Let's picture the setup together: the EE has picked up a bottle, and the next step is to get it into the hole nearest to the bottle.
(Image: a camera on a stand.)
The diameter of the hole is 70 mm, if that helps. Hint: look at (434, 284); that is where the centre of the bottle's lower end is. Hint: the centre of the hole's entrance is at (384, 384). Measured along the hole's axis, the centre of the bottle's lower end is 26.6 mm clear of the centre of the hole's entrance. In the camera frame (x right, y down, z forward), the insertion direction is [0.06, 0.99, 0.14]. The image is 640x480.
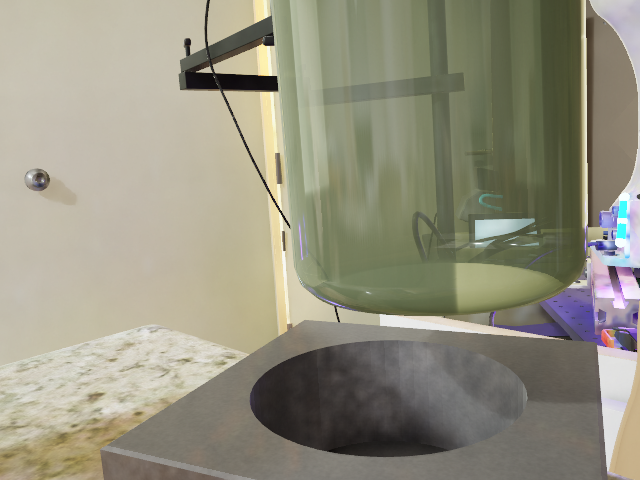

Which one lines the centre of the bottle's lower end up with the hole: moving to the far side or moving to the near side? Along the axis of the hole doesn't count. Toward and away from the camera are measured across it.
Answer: far side
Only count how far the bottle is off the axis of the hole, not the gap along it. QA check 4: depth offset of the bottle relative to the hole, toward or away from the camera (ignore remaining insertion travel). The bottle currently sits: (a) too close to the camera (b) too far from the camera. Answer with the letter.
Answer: a
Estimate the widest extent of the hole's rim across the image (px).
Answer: 276
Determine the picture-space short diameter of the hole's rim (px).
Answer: 116
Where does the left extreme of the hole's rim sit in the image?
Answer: (254, 384)
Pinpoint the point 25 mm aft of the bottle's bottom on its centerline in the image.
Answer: (429, 184)
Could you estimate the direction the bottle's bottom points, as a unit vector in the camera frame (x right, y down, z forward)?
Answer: [0.08, 0.99, 0.14]
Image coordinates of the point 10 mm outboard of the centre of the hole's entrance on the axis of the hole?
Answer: (382, 347)
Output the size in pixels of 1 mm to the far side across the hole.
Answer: 1.6
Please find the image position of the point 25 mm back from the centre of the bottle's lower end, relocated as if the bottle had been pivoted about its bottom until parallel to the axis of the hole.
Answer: (430, 184)
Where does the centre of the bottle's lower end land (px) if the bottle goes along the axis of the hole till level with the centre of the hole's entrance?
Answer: (437, 386)
